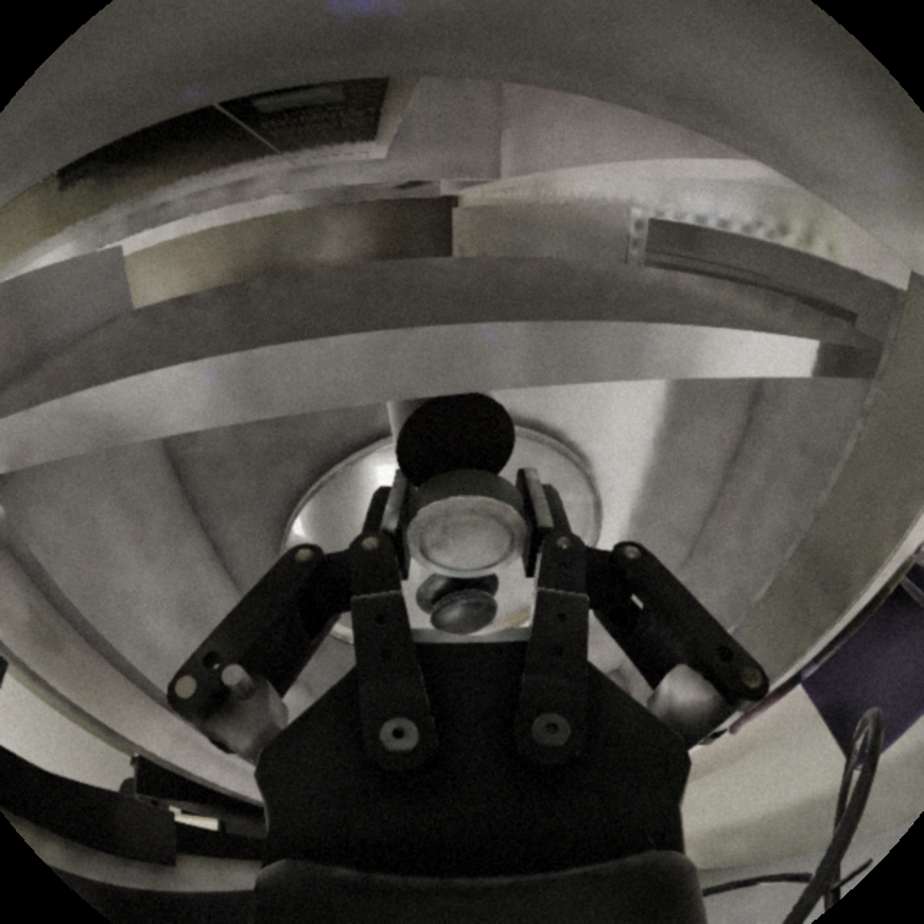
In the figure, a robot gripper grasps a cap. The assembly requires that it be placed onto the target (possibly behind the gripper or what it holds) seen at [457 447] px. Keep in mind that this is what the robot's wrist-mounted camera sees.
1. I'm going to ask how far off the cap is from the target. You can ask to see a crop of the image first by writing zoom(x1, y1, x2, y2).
zoom(320, 350, 630, 660)
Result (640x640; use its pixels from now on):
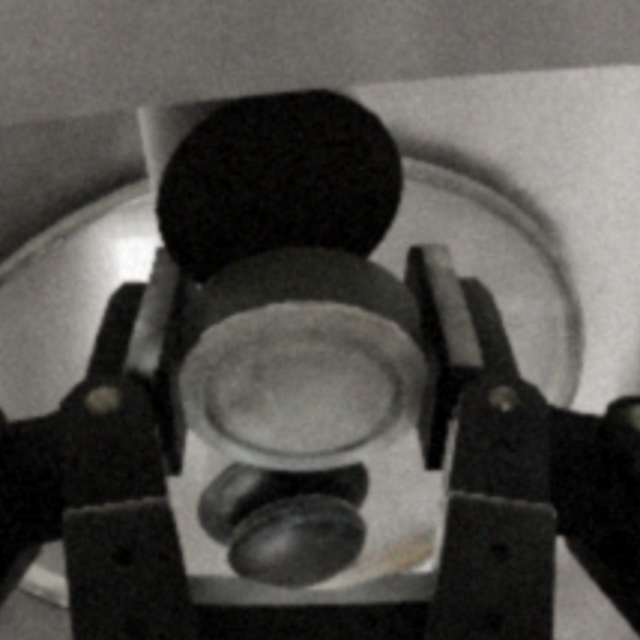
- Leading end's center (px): (301, 339)
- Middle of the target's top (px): (283, 202)
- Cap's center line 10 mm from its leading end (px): (303, 385)
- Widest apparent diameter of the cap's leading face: 242 px
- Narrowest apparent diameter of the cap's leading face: 166 px
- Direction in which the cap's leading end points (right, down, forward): [-0.02, -0.63, 0.78]
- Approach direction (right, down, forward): [-0.23, -0.56, 0.79]
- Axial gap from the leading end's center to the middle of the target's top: 8.5 mm
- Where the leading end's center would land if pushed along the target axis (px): (290, 307)
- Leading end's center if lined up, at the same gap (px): (296, 232)
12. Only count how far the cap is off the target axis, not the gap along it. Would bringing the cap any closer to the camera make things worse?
No
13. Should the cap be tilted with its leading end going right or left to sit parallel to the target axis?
Left
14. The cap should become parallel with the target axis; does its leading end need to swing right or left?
Left
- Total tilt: 13°
